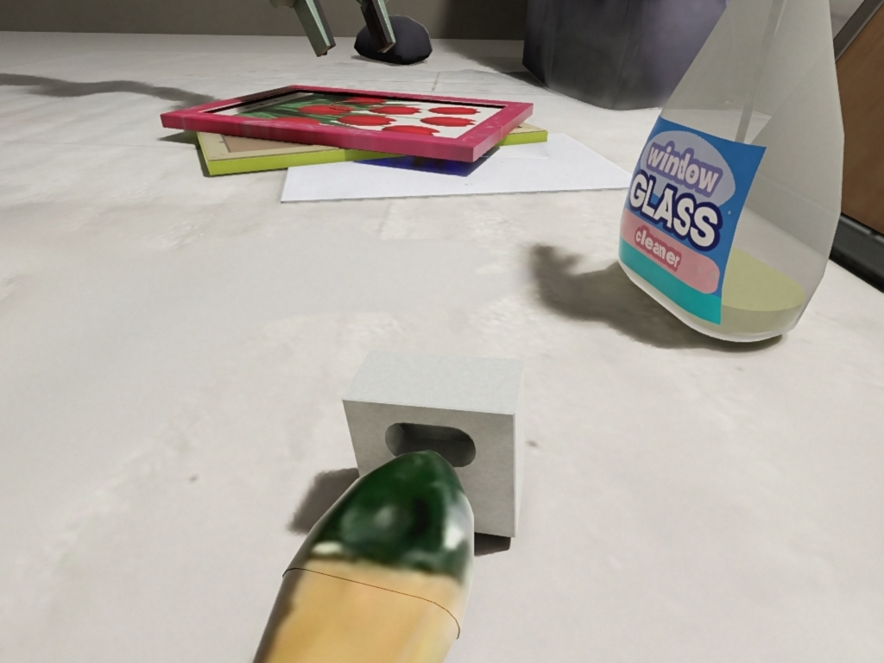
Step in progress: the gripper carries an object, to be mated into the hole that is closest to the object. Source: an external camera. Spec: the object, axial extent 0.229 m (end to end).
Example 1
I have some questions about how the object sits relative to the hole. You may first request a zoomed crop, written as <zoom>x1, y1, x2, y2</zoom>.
<zoom>230, 323, 570, 663</zoom>
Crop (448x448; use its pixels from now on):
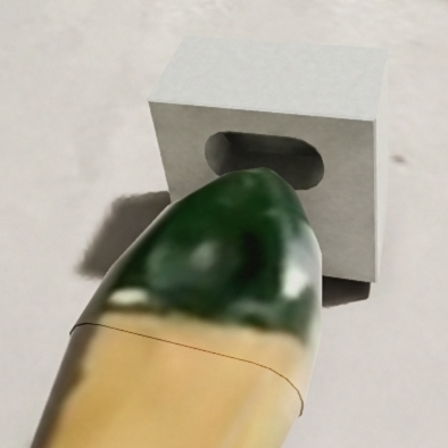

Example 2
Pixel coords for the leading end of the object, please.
[266, 175]

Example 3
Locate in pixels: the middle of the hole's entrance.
[263, 161]

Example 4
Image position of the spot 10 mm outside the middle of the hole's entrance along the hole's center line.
[250, 197]

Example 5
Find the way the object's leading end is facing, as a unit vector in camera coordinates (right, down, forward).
[0.29, -0.51, 0.81]

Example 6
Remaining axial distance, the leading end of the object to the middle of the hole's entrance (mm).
7 mm

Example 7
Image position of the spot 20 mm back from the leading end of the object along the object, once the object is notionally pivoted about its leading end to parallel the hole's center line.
[238, 258]

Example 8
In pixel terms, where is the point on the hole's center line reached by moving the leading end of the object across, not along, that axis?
[254, 187]

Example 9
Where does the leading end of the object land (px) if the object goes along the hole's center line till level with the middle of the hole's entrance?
[275, 149]

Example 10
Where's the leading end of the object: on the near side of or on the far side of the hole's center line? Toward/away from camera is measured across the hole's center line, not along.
near side

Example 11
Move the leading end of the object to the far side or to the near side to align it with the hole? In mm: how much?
4 mm to the far side

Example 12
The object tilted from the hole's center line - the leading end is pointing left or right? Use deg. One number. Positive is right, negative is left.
4

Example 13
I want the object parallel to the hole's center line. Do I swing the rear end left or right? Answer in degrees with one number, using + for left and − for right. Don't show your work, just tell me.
-4
